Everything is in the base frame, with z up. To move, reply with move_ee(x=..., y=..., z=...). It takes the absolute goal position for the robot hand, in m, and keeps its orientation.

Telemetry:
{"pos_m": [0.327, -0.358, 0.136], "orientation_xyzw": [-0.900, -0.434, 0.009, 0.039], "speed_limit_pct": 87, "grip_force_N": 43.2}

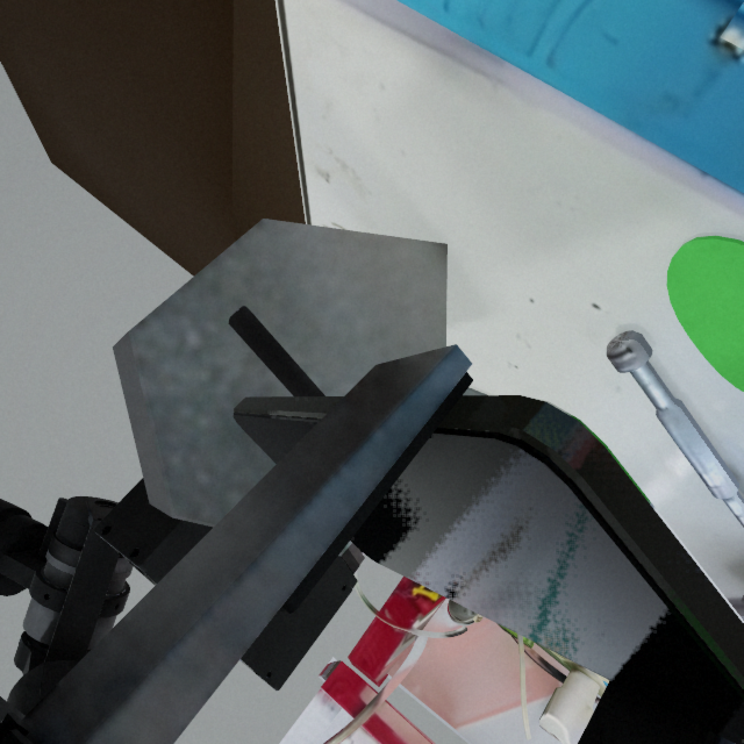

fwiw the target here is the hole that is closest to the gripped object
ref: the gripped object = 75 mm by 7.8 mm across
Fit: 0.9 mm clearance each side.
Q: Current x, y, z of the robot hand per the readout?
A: [0.327, -0.358, 0.136]
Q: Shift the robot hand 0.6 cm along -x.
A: move_ee(x=0.321, y=-0.358, z=0.136)
